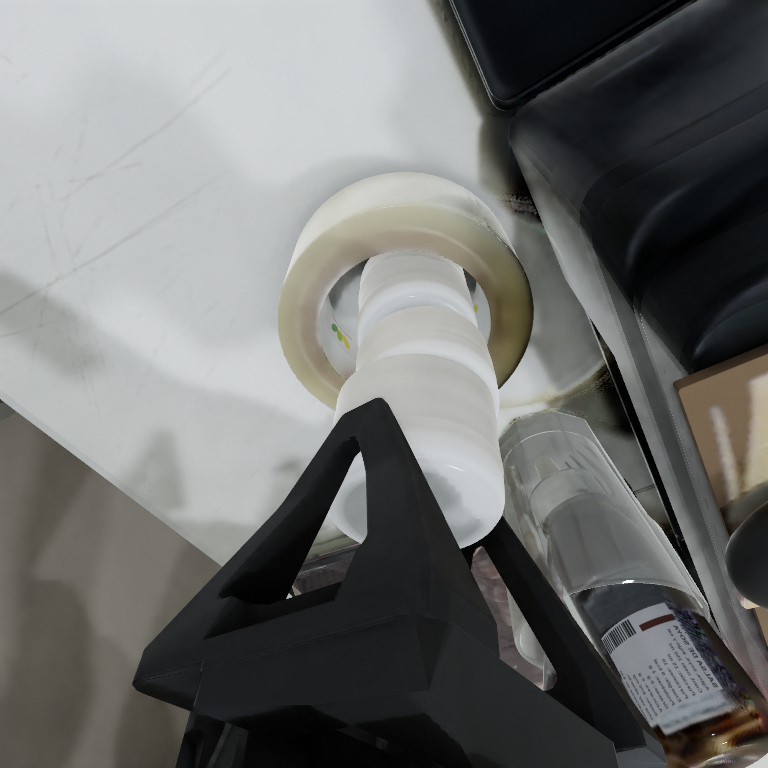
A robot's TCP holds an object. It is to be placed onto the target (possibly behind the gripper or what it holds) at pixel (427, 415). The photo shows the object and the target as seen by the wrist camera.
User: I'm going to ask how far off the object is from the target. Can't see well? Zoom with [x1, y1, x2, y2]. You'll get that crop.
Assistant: [170, 230, 490, 550]
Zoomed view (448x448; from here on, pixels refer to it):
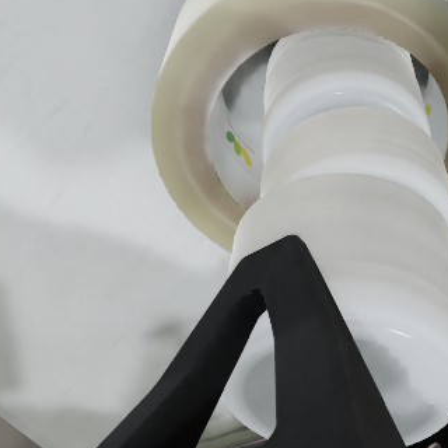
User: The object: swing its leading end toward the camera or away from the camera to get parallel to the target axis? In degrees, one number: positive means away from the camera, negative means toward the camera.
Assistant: 6
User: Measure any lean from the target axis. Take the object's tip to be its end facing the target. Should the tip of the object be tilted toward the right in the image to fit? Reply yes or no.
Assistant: no
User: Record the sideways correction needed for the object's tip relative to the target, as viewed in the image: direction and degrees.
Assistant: Left, 4°
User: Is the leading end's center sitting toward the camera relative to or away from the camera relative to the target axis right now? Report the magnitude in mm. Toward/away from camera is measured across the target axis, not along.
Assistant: Toward, 6.9 mm
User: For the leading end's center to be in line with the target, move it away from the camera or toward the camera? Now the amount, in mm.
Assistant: Away, 6.9 mm
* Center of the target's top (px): (361,259)
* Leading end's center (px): (343,256)
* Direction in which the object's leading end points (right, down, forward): [0.06, -0.69, 0.72]
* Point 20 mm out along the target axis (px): (367,315)
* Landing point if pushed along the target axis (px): (341,240)
